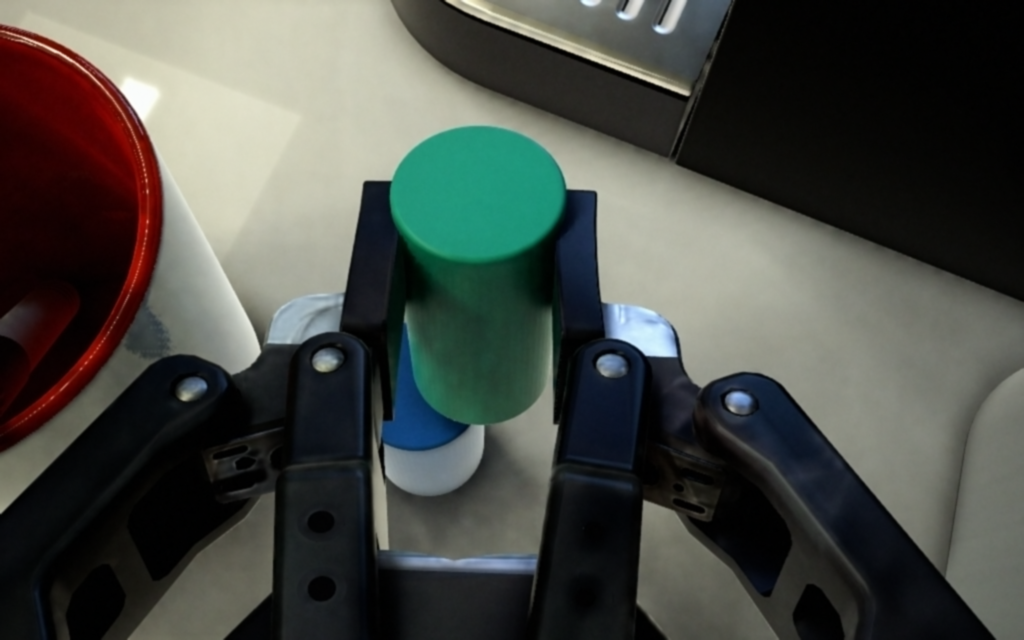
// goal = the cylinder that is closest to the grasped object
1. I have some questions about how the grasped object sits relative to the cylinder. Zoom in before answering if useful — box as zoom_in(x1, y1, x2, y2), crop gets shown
zoom_in(250, 40, 680, 470)
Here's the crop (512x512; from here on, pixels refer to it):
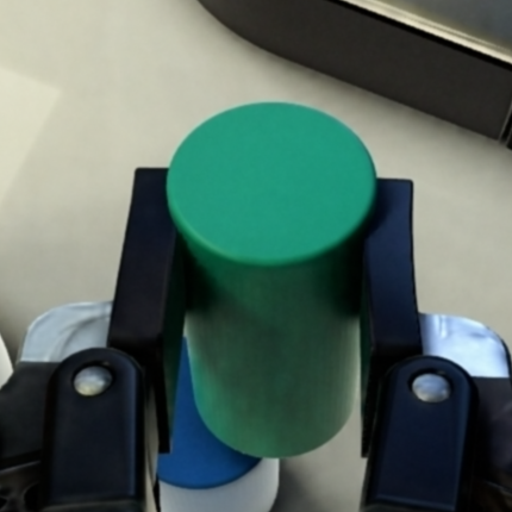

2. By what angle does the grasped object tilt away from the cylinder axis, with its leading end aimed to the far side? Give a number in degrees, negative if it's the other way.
-13

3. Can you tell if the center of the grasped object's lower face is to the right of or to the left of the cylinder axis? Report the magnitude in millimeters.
14.3 mm right

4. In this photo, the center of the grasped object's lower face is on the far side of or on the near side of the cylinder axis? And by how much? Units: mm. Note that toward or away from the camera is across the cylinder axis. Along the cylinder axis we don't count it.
0.6 mm to the far side
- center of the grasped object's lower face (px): (275, 387)
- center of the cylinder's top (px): (199, 409)
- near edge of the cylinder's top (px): (208, 488)
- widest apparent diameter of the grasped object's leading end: 164 px
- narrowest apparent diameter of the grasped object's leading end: 141 px
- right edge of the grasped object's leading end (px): (356, 377)
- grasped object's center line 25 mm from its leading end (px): (274, 311)
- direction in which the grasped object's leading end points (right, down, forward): [-0.01, 0.53, 0.85]
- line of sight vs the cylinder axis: 16 deg
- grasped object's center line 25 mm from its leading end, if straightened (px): (275, 342)
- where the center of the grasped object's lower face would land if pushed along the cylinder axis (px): (276, 396)
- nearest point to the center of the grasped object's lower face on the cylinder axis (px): (197, 400)
